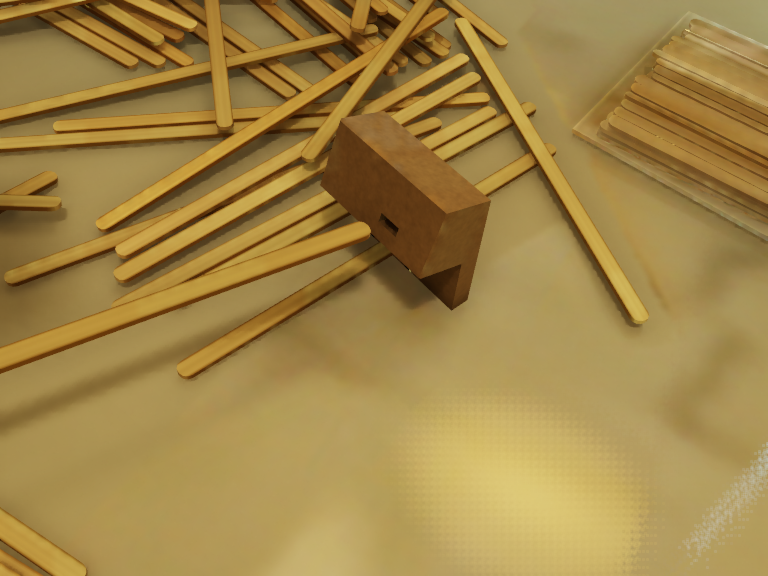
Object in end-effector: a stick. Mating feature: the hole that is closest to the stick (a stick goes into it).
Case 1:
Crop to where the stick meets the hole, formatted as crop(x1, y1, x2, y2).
crop(230, 160, 420, 350)
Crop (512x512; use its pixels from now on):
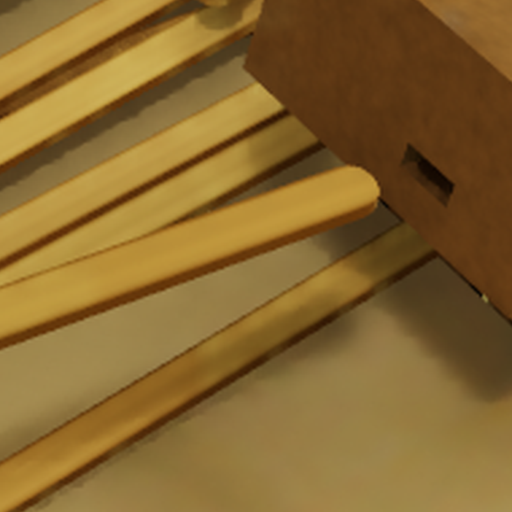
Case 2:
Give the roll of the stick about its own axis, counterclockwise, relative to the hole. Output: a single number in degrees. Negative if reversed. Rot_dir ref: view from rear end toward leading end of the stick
-2
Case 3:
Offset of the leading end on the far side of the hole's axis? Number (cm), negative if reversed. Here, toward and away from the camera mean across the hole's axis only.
-0.09
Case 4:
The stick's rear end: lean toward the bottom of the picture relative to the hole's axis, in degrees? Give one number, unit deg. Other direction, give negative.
3
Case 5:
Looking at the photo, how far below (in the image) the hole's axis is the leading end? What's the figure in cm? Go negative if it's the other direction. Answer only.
-0.06
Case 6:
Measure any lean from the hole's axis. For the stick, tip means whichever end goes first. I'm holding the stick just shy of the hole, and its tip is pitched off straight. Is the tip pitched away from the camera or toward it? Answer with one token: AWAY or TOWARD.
TOWARD
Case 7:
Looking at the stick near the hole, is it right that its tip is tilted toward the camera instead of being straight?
Yes
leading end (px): (373, 183)
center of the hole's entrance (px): (427, 175)
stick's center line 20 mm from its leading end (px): (163, 259)
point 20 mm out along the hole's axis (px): (253, 226)
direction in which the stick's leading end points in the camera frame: [0.84, -0.33, 0.42]
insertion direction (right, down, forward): [0.71, -0.26, 0.66]
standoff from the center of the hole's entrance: 0.71 cm
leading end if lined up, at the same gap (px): (368, 192)
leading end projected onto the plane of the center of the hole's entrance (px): (432, 166)
